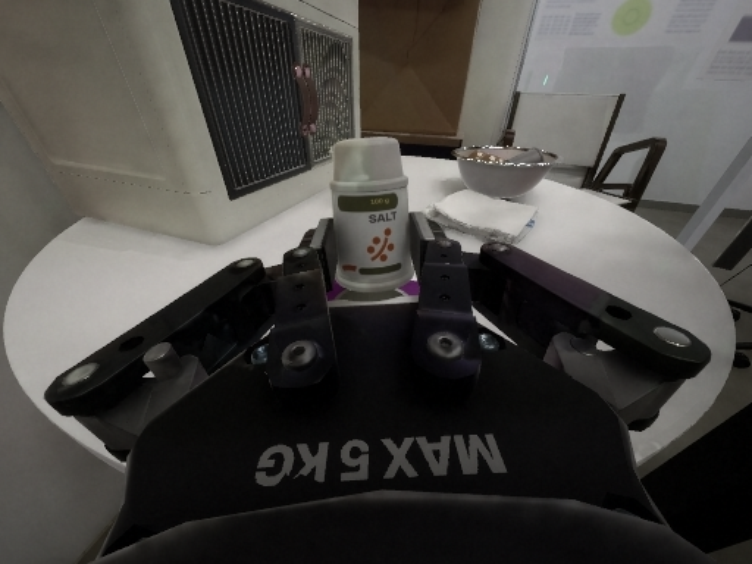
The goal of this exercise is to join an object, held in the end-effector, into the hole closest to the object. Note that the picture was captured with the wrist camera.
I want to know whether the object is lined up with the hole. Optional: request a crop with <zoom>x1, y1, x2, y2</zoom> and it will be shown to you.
<zoom>150, 120, 520, 490</zoom>
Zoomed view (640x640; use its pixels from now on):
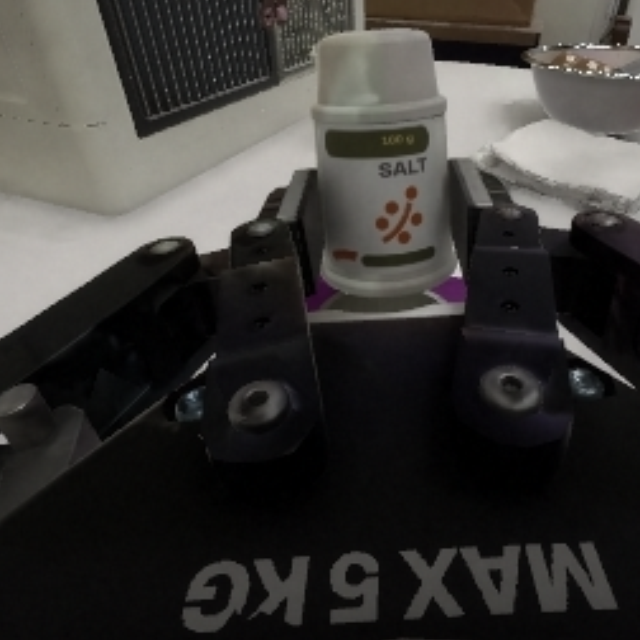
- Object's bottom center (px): (388, 266)
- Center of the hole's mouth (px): (386, 324)
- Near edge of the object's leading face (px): (387, 299)
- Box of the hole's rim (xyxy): [320, 285, 453, 373]
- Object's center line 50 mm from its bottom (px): (379, 105)
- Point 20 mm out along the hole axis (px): (387, 280)
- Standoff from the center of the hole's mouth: 28.6 mm
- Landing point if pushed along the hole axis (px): (387, 331)
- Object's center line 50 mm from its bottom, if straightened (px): (392, 110)
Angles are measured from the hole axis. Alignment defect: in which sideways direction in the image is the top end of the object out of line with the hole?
Left
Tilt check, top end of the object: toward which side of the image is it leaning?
Left
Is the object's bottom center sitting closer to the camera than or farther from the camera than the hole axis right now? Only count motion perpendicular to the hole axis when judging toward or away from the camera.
Closer
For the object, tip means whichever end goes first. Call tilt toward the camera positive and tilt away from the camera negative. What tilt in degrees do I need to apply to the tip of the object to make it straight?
-9°
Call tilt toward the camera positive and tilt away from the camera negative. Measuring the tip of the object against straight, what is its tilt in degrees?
+9°
